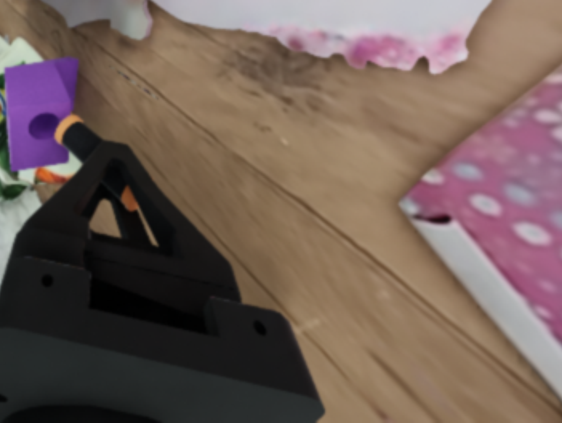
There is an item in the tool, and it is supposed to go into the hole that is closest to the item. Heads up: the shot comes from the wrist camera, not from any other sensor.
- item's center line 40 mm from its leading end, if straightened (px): (85, 178)
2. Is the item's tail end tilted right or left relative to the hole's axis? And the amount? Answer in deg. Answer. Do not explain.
right, 25 degrees
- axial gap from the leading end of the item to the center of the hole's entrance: 6 mm
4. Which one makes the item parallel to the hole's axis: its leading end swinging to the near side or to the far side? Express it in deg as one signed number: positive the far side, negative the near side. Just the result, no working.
15
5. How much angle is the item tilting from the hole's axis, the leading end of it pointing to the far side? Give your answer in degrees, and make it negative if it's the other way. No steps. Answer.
-15
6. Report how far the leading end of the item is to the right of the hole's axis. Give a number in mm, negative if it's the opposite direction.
12
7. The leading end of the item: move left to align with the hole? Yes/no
yes
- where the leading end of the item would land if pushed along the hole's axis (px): (64, 122)
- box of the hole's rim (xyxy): [28, 112, 60, 139]
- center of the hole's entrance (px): (44, 126)
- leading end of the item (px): (66, 128)
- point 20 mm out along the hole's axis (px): (50, 148)
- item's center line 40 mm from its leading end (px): (116, 171)
